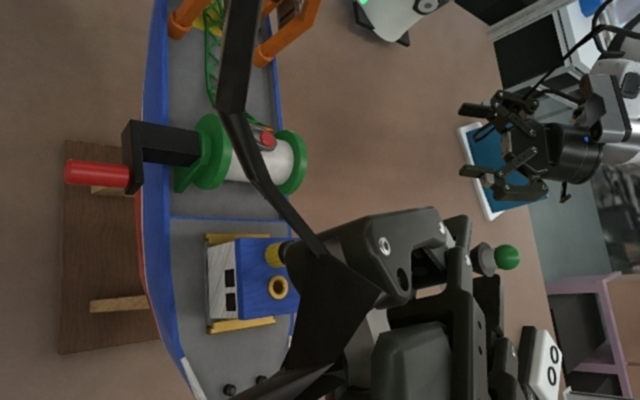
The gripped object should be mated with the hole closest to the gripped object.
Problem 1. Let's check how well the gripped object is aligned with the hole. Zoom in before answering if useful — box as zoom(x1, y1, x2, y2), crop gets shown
zoom(250, 240, 350, 340)
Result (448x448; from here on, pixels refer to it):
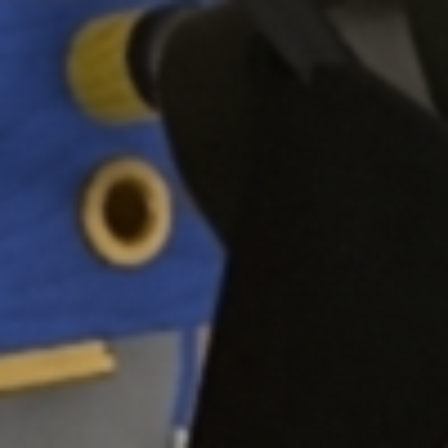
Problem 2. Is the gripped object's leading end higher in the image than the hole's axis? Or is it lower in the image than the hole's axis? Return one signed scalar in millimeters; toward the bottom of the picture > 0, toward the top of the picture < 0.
-1.9
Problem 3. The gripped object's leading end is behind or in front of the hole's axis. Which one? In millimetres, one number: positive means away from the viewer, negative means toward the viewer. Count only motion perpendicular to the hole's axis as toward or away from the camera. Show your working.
Leading end at (192, 192), hole at (129, 211)
Gap along the axis ≈ 10.5 mm
Pushed straight in, it lands at (151, 196)
Its miss has a component of 22.2 px away from the viewer
Scale that way ≈ 5.16 px/mm
Offset = 22.2 / 5.16 = 4.3 mm
Answer: 4.3
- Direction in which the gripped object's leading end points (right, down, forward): [-0.67, 0.22, 0.71]
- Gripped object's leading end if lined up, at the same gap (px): (171, 207)
